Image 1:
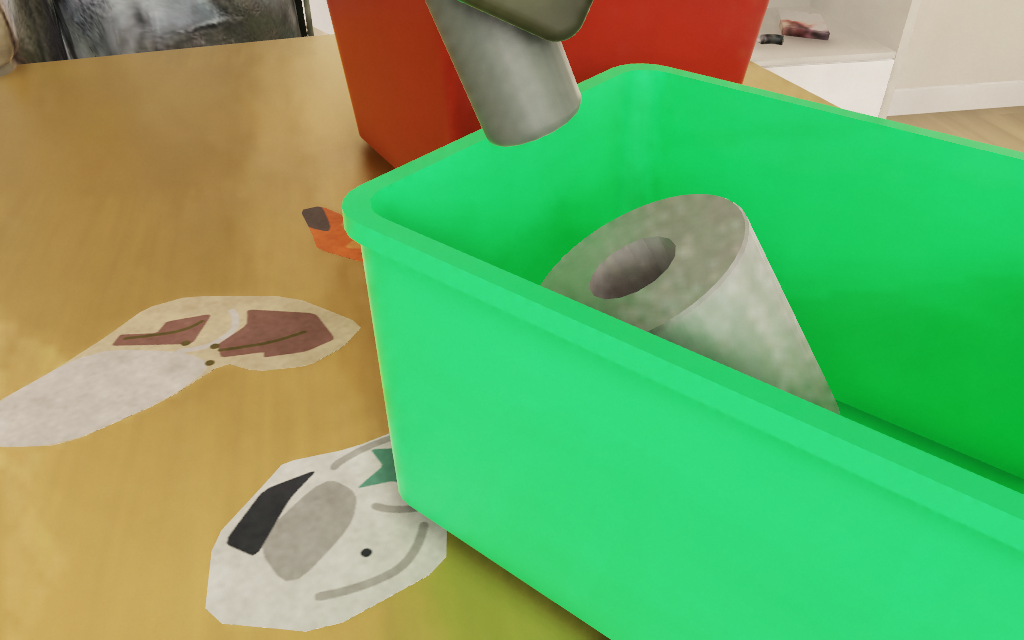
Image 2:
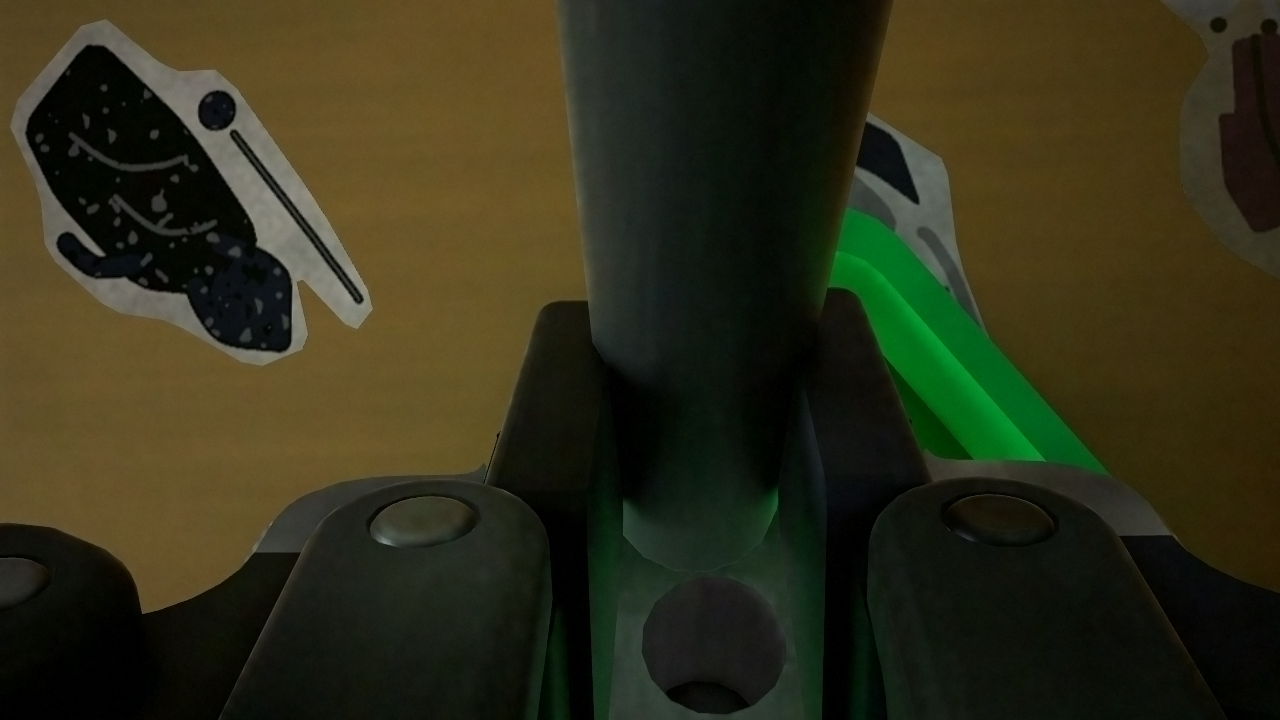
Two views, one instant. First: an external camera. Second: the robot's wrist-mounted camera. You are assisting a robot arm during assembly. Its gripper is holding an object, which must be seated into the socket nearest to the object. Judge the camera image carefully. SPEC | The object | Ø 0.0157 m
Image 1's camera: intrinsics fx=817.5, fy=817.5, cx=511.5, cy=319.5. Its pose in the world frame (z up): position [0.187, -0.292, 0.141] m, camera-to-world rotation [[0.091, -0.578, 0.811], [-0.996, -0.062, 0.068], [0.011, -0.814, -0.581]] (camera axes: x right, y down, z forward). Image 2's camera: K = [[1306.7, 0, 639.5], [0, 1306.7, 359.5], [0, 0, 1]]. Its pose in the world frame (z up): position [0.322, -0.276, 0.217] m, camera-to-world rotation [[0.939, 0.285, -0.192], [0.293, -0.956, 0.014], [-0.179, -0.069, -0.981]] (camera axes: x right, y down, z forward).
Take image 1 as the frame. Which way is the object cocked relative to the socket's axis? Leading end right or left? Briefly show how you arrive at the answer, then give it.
Leading end at [536, 125]
10 mm back along its center line: [511, 65]
If it were straight, that would be at [503, 69]
The difference has a component of 9.6 px right
At about 6.79 px/mm, that's 9.6 / 6.79 = 1.4 mm
Its rear end leans asin(1.4 / 10) = 8° that way, so its leading end points left
Answer: Left
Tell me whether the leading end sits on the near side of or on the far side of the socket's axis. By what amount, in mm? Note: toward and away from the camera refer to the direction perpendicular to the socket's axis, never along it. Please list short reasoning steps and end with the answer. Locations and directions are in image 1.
Image 1: leading end at [536, 125], socket at [631, 267]
Image 2: leading end at [693, 497], socket at [714, 643]
Let g be the gap along the axis, d the offset away from image 1's camera, and s the offset to the right in image 1
s ≈ -1.6 mm
In image 1 it looks 26.3 mm out along the axis: 0.88 g + 0.48 d = 26.3
In image 2 it looks -3.7 mm across the axis (right is positive): 1.0 d + 0.05 s = -3.7
Solving: g = 31.9 mm, d = -3.6 mm
Answer: Near side, 3.6 mm
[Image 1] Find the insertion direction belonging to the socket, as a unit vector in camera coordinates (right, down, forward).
[0.51, 0.73, 0.46]
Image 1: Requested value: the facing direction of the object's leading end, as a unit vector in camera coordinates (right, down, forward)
[0.39, 0.79, 0.48]
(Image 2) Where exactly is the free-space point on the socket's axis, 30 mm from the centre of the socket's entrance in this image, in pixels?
[729, 525]
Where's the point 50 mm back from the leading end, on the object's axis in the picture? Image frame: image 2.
[708, 219]
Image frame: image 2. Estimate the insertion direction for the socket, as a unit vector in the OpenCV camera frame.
[0.00, 0.56, 0.83]
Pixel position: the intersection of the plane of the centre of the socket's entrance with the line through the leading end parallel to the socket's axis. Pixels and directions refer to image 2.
[683, 627]
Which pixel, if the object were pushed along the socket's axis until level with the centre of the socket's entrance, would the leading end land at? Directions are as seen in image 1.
[628, 280]
